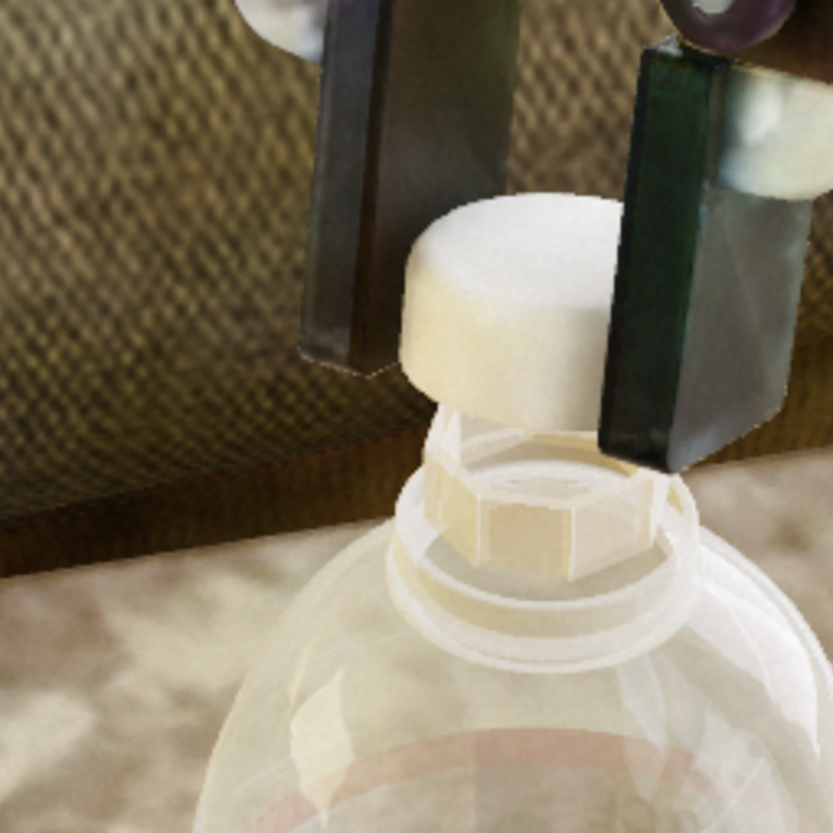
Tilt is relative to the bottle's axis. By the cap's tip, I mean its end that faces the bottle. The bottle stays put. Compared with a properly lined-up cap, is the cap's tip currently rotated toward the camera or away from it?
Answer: The tip is rotated 11° toward the camera.

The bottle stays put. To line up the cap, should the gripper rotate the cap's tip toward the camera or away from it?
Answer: Rotate the tip 11° away from the camera.

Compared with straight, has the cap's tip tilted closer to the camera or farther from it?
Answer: Closer to the camera.

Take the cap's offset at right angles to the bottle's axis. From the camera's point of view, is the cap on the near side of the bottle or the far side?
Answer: The far side.

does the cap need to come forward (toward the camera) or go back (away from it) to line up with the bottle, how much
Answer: forward, 2.3 mm

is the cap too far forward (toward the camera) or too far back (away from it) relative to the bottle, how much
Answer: too far back, 2.3 mm

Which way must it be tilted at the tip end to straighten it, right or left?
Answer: right

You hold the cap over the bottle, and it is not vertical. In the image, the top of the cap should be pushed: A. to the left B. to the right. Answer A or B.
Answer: A
